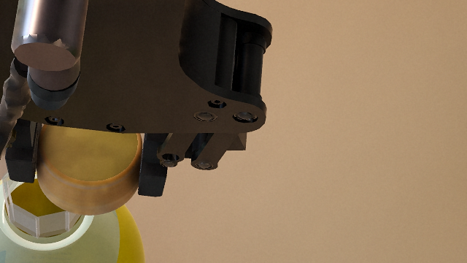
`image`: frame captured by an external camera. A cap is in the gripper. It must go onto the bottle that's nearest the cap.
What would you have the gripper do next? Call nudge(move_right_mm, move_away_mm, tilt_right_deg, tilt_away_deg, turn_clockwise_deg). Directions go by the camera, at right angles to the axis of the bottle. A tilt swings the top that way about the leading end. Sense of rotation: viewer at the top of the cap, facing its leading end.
nudge(-13.5, 0.3, -1, -5, 0)
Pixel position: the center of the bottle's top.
(44, 183)
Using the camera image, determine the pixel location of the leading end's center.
(89, 171)
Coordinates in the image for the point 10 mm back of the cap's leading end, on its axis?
(90, 153)
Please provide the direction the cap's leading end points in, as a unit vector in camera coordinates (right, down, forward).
[-0.12, 0.56, 0.82]
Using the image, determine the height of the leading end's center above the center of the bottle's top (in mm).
8.3 mm
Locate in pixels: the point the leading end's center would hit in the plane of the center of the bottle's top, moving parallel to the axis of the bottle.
(88, 184)
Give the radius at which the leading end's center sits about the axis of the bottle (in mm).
13.5 mm
